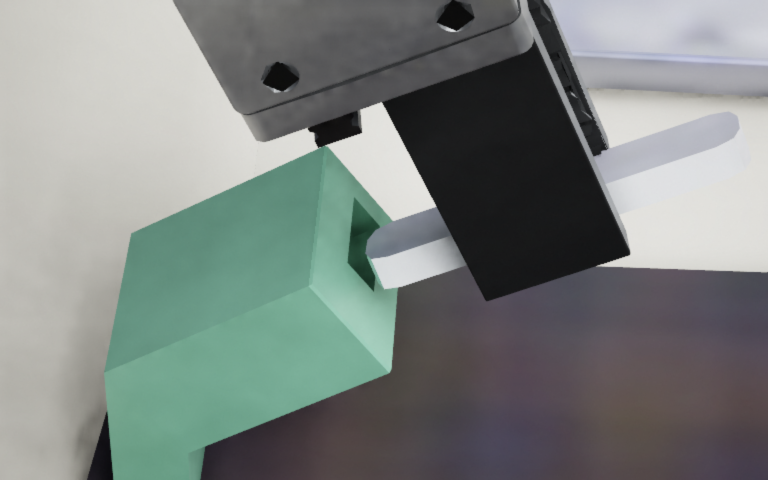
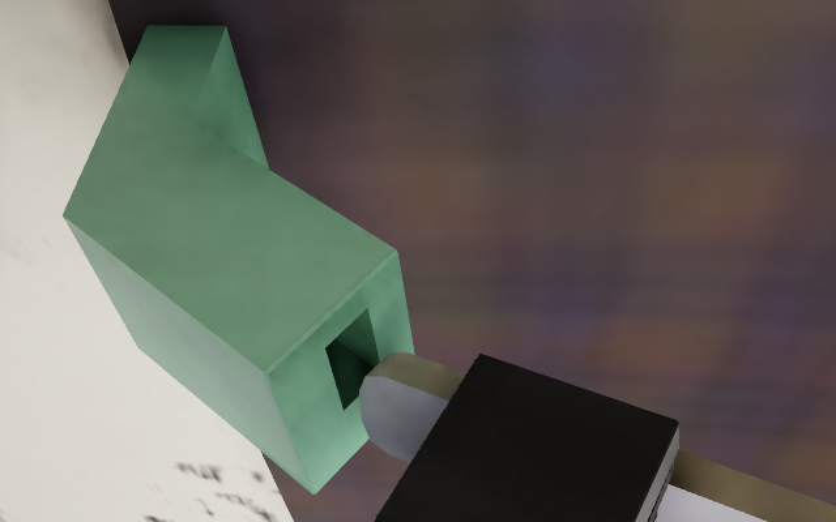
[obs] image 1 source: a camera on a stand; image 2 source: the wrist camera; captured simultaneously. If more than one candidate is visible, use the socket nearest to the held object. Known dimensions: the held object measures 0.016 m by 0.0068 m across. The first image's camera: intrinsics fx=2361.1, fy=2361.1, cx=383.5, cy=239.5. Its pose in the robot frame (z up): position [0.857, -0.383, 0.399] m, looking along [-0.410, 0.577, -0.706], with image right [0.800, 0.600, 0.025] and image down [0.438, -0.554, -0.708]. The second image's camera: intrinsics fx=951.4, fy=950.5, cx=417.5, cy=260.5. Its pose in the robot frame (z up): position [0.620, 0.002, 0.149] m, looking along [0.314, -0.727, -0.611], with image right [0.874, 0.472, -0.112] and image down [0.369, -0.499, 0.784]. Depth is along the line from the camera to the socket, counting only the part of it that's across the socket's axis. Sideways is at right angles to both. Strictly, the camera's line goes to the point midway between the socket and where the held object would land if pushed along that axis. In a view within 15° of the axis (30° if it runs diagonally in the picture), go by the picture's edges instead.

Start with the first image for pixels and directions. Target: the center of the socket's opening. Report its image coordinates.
(363, 244)
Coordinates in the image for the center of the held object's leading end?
(372, 261)
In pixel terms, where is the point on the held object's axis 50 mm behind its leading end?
(617, 180)
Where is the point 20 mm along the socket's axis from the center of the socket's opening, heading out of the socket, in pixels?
(450, 207)
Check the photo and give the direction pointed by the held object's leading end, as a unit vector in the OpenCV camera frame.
[-0.93, 0.31, 0.21]
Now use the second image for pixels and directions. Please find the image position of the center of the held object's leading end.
(372, 394)
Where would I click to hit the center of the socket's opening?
(355, 361)
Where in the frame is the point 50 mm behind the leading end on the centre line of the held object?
(675, 512)
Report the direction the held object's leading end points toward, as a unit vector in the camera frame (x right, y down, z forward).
[-0.85, -0.26, 0.46]
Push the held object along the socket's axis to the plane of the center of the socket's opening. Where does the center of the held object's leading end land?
(359, 384)
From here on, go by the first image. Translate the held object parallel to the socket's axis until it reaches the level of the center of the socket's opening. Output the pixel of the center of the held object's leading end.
(360, 266)
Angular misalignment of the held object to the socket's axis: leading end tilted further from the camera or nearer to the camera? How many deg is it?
nearer, 13°
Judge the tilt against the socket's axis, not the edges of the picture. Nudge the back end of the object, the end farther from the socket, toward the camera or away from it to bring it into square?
Toward the camera
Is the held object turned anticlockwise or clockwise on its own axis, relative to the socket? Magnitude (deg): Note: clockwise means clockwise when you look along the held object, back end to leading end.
clockwise, 17°
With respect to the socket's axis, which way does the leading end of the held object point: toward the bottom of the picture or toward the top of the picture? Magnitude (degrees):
up, 4°
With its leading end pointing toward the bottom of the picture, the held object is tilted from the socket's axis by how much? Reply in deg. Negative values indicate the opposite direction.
-4
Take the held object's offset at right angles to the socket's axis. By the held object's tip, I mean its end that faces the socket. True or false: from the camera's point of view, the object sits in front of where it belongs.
True
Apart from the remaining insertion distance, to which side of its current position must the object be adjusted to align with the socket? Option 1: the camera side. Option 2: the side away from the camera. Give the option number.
2
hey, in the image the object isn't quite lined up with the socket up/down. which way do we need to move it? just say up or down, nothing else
up
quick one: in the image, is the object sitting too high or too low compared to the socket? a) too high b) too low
b
